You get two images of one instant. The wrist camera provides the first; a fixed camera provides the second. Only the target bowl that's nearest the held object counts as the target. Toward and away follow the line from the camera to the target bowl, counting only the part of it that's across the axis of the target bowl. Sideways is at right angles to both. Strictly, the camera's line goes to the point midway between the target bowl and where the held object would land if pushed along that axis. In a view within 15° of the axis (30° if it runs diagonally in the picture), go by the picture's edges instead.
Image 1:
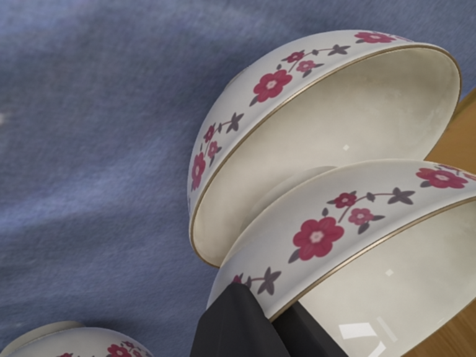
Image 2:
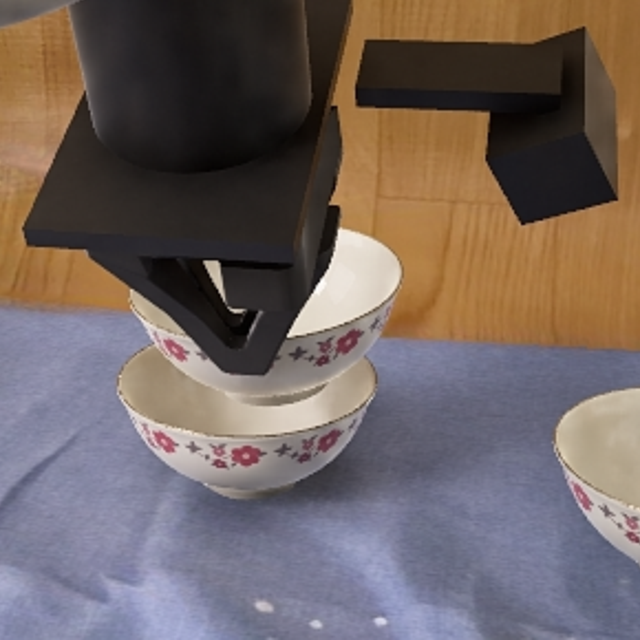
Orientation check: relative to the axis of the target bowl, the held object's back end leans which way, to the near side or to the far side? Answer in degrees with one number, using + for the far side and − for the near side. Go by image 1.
-6
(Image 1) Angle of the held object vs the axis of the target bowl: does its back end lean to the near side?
Yes
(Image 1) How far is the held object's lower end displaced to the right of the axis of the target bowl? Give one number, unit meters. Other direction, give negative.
-0.0146
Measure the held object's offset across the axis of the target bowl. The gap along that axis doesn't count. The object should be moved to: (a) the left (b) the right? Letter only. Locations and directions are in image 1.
b
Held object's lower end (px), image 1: (297, 215)
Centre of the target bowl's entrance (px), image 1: (331, 177)
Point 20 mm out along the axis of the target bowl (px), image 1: (372, 229)
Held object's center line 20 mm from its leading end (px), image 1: (335, 269)
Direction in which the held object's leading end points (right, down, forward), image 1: [-0.44, -0.67, 0.60]
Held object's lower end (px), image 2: (274, 377)
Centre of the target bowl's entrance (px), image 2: (247, 376)
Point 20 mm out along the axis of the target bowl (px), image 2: (246, 323)
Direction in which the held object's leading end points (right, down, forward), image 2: [0.09, 0.93, 0.36]
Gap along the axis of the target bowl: 0.0046 m
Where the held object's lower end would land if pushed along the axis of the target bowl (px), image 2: (275, 389)
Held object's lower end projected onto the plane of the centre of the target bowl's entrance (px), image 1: (288, 203)
